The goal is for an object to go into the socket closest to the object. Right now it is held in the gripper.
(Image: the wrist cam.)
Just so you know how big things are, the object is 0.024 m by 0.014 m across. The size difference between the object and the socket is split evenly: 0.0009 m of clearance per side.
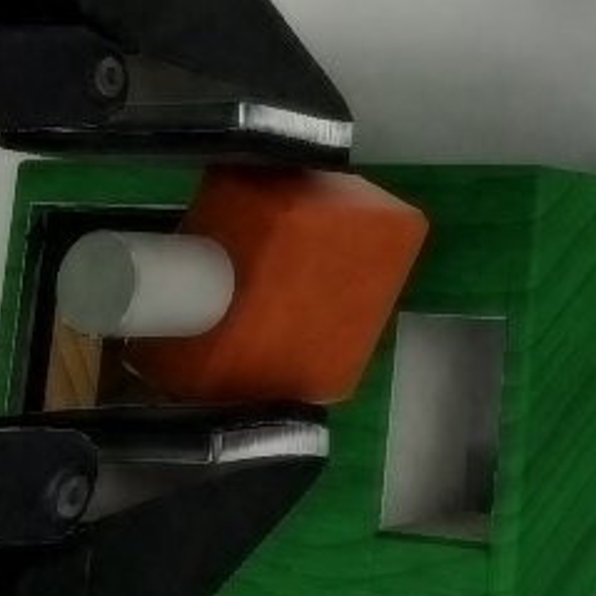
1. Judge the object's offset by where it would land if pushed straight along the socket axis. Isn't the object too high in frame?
Yes
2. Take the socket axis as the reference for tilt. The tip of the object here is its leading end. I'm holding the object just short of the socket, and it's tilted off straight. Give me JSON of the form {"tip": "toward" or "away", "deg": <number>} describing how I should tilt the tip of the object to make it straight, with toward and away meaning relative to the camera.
{"tip": "toward", "deg": 3}
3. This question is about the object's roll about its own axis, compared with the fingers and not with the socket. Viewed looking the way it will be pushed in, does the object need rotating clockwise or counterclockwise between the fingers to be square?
counterclockwise
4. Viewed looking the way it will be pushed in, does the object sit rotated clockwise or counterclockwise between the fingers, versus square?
clockwise
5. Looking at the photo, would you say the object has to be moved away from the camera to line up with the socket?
No
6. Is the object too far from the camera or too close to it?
Too far from the camera, by 4.1 mm.
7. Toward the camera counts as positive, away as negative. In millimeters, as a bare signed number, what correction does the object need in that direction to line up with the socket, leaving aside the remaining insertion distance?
4.1
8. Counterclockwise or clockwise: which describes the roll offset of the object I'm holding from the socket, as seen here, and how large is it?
Clockwise, 24°.
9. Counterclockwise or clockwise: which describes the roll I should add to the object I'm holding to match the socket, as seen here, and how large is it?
Counterclockwise, 24°.
